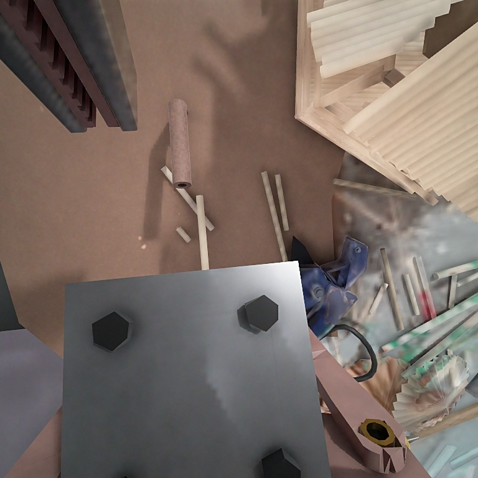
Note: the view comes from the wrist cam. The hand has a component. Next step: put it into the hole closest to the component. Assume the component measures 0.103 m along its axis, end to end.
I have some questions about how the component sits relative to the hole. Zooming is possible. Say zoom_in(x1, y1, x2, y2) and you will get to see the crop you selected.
zoom_in(130, 160, 230, 260)
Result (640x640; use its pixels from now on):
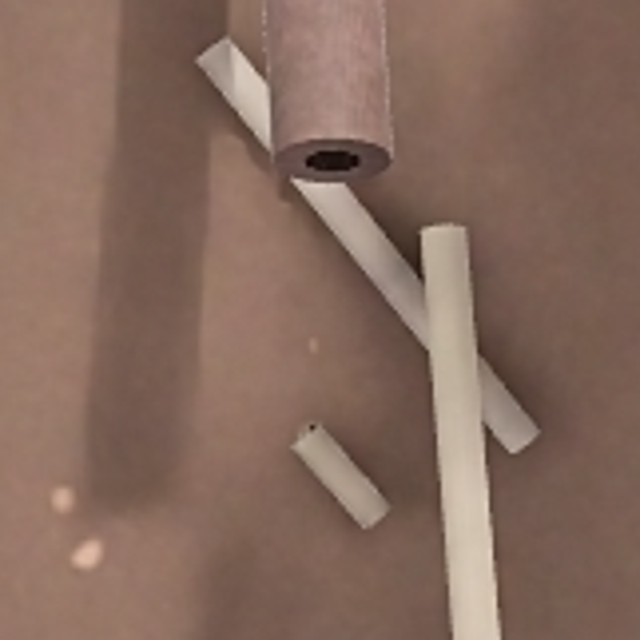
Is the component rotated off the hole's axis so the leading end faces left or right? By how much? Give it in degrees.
Left, 1°
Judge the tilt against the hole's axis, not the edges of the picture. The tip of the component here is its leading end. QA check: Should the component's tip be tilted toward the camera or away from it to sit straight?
The tip should be tilted 4° away from the camera.
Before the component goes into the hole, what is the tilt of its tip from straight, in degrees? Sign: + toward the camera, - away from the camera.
+4°
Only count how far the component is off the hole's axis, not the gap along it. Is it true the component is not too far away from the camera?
No
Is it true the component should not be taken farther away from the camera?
Yes
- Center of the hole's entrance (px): (332, 161)
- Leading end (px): (443, 231)
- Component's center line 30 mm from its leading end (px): (469, 544)
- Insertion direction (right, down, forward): [-0.10, -0.98, 0.19]
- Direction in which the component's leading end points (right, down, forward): [-0.09, -0.99, 0.11]
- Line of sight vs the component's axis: 74°
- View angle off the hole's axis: 68°
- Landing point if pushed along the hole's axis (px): (439, 169)
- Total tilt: 4°
